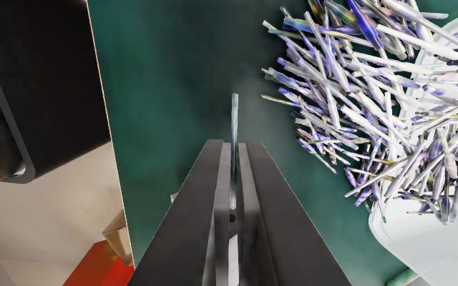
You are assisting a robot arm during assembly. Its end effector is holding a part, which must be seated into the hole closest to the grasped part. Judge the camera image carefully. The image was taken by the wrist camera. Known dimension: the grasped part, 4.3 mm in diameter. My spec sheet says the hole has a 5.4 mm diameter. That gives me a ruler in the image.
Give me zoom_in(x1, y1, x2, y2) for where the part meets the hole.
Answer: zoom_in(150, 130, 300, 280)
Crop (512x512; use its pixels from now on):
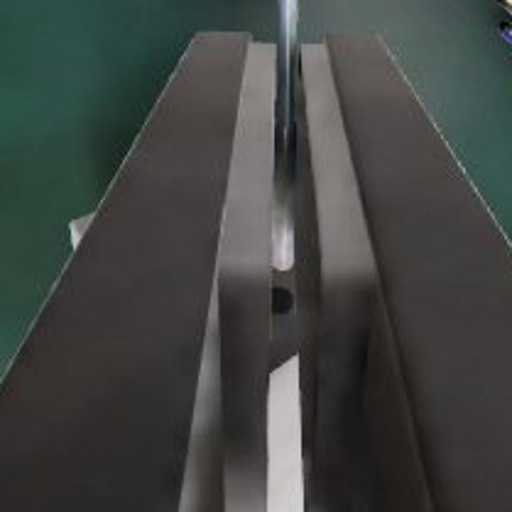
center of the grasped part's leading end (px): (282, 263)
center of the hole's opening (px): (278, 300)
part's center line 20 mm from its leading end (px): (284, 133)
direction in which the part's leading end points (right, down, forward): [-0.01, 0.95, 0.31]
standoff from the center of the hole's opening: 16.4 mm
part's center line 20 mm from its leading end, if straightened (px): (287, 139)
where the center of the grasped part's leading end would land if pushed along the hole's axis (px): (278, 347)
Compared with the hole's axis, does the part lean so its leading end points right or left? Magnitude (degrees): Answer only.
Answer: 1.1° right
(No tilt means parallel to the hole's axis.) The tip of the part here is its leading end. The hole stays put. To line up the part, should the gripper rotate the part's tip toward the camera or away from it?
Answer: Rotate the tip 4.3° away from the camera.
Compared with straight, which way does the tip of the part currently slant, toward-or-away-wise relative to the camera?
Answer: Toward the camera
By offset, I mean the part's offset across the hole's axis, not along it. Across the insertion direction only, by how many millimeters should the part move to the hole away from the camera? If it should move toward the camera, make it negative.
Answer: +8.5 mm
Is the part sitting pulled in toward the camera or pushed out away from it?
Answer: Pulled in toward the camera, 8.5 mm.
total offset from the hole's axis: 8.5 mm
